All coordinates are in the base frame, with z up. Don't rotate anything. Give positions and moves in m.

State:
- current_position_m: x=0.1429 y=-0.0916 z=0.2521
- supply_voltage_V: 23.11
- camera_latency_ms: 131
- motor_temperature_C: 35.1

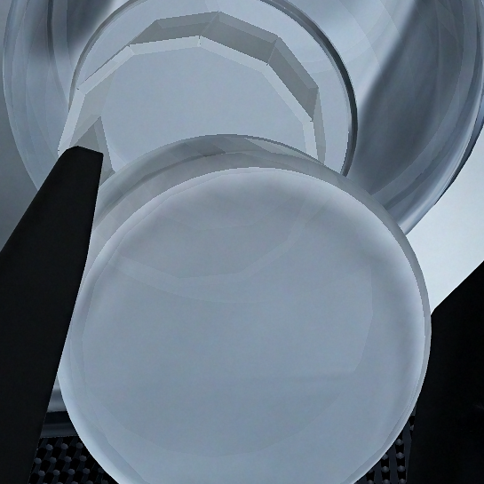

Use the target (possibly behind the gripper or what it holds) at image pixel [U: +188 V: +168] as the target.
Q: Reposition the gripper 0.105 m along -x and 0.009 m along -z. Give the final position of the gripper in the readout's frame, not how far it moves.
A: x=0.0379 y=-0.0916 z=0.2431
